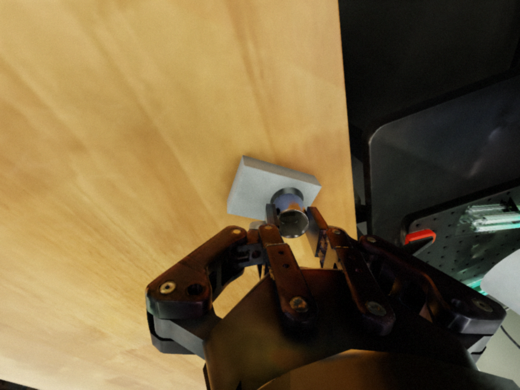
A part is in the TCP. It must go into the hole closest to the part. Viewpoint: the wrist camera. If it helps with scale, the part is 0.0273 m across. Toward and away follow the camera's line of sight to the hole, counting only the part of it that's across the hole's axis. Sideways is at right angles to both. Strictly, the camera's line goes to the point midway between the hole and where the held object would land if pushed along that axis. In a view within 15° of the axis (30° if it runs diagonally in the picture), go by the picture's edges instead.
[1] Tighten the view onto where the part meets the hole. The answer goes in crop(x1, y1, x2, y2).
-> crop(230, 170, 330, 270)
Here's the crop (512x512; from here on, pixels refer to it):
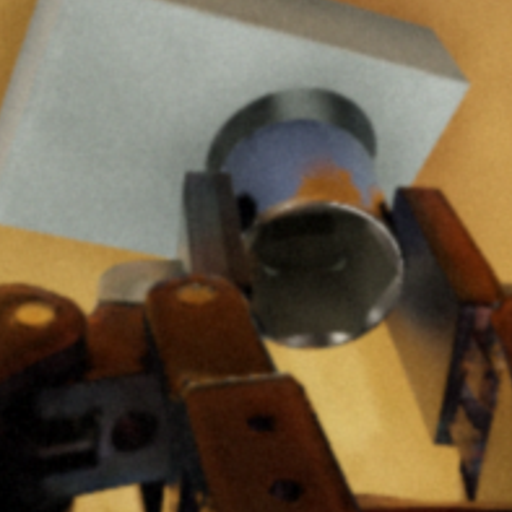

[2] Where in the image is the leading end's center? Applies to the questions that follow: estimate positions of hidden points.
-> [295, 184]

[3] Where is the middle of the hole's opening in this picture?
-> [291, 161]

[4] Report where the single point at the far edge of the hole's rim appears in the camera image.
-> [315, 221]

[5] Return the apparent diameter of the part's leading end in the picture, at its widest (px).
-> 158 px

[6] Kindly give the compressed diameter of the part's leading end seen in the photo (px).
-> 134 px

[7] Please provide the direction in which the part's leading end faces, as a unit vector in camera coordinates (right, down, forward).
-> [0.01, -0.46, 0.89]

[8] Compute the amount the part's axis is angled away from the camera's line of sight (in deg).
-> 31°

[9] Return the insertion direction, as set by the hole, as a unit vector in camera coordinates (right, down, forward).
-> [-0.13, -0.56, 0.82]

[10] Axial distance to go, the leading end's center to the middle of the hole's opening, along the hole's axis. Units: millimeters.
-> 5 mm

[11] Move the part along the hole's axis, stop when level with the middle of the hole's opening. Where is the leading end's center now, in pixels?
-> [289, 169]

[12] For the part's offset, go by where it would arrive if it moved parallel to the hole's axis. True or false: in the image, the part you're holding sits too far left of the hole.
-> True

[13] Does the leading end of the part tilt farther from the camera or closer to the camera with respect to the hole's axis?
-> Farther

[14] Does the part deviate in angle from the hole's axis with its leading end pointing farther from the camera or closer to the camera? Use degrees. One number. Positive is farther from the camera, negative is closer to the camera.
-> +10

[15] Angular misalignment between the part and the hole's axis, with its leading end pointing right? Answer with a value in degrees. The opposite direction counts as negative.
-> +5

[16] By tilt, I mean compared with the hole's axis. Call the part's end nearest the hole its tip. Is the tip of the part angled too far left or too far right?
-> Too far right
